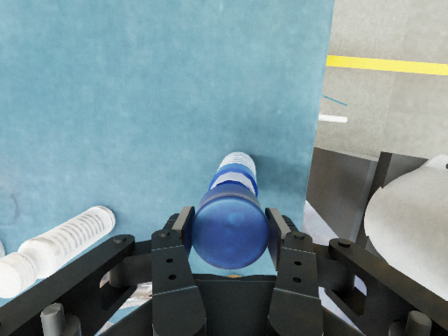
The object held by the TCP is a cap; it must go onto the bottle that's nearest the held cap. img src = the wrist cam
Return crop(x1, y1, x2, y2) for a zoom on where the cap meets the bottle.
crop(170, 170, 270, 270)
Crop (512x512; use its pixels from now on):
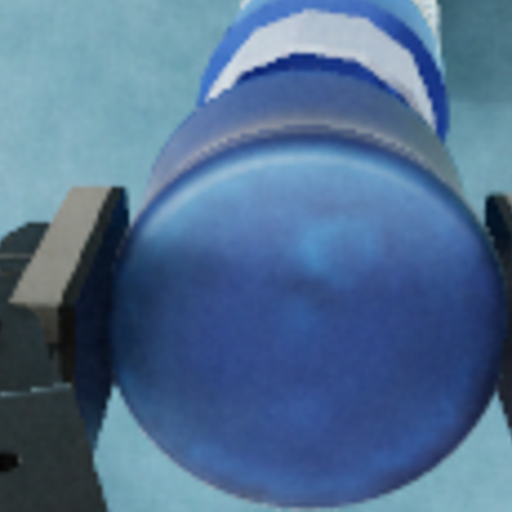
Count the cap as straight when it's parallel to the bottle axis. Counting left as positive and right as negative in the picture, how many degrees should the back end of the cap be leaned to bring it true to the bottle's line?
5.0°
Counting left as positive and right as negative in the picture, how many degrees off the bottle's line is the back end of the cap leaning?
-5.0°
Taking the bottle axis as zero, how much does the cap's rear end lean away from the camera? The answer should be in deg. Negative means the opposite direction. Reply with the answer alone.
1.9
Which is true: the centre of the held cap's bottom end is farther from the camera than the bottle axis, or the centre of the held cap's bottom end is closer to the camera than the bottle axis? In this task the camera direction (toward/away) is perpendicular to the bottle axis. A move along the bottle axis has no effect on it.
farther
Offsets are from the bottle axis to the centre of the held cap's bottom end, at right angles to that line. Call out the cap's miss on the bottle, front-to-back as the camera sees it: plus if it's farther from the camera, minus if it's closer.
+3 mm
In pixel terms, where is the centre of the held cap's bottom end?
(304, 225)
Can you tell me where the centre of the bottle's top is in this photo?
(311, 165)
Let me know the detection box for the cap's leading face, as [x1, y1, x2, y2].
[143, 69, 467, 372]
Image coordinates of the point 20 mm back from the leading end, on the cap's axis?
(305, 288)
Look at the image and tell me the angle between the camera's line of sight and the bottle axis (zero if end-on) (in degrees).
18.1
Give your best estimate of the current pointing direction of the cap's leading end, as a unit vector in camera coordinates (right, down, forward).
[0.01, -0.21, 0.98]
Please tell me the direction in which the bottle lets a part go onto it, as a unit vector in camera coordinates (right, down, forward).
[0.09, -0.16, 0.98]
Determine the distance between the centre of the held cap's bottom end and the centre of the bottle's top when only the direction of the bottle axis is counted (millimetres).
17
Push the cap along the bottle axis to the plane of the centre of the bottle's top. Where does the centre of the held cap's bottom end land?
(312, 186)
